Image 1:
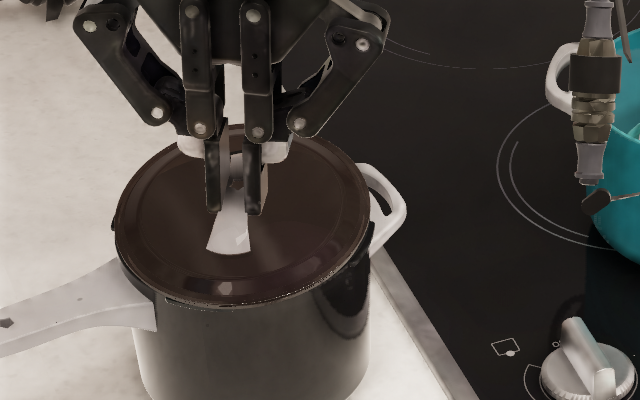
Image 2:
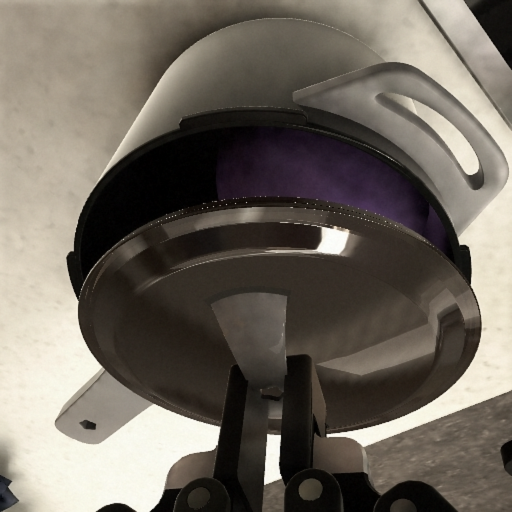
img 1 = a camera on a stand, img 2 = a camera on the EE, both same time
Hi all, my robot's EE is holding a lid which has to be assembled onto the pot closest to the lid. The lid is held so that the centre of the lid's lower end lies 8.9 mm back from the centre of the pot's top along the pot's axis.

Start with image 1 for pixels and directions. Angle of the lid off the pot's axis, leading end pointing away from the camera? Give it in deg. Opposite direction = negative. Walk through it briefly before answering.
If it were straight, the lid would be seen about 53° from end-on
It's seen about 46° from end-on
Its tail end leans 53 - 46 = 7° toward the camera, so its leading end points away from the camera
Final answer: 7
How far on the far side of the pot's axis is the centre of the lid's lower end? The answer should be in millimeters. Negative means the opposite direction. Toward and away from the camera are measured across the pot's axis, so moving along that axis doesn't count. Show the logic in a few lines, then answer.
Image 1: leading end at [243, 219], pot at [242, 224]
Image 2: leading end at [276, 332], pot at [264, 292]
Let g be the gap along the axis, d the offset away from image 1's camera, and s the offset to the right in image 1
s ≈ 0.5 mm
In image 1 it looks 2.1 mm out along the axis: 0.8 g + 0.6 d = 2.1
In image 2 it looks 11.1 mm out along the axis: 0.7 g - 0.6 d - 0.39 s = 11.1
Solving: g = 8.9 mm, d = -8.4 mm
Final answer: -8.4
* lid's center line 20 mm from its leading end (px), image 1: [238, 186]
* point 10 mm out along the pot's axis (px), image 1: [240, 206]
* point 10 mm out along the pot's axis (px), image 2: [261, 317]
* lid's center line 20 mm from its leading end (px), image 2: [273, 393]
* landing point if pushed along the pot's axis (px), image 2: [278, 310]
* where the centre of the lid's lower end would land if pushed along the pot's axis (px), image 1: [244, 235]
